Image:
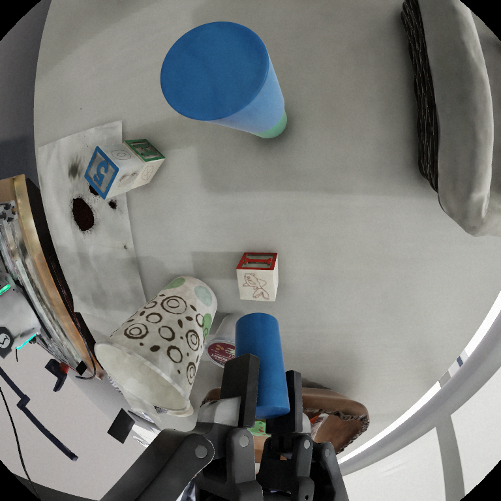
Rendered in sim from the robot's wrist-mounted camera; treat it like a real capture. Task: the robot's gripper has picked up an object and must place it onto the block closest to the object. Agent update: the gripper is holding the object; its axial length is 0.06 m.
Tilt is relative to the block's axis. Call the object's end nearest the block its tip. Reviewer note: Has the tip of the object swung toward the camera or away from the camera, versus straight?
The tip has swung 5.2° toward the camera.
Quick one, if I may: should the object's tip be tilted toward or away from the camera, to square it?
Away
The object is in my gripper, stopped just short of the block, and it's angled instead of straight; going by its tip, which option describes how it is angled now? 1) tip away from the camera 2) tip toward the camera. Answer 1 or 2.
2
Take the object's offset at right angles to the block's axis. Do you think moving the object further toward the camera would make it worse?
No
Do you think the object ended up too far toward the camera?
No
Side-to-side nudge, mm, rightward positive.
-9.0 mm
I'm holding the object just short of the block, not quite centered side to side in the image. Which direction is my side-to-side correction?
Leftward.
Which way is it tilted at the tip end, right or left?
left
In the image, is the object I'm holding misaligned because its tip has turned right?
No
